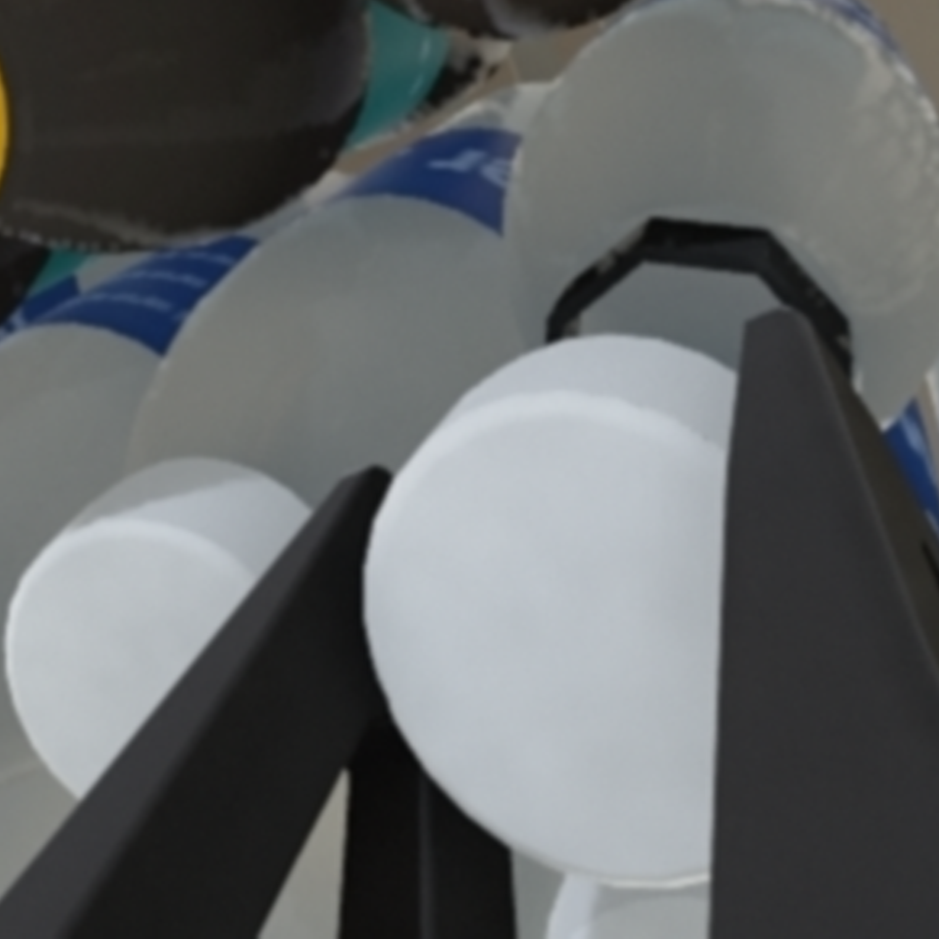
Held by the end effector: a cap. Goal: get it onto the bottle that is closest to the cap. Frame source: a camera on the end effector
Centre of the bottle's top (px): (691, 398)
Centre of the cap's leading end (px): (633, 550)
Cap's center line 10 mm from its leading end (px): (592, 629)
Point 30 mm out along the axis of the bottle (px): (638, 645)
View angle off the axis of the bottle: 25°
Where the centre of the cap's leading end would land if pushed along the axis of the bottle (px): (654, 466)
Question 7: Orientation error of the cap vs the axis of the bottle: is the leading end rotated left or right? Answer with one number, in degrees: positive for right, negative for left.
7
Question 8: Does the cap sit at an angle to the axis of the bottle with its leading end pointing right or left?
Right
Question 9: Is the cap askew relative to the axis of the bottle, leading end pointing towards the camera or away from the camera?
Away
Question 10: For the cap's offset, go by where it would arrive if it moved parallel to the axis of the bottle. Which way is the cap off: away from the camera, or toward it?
away
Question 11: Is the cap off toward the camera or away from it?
away
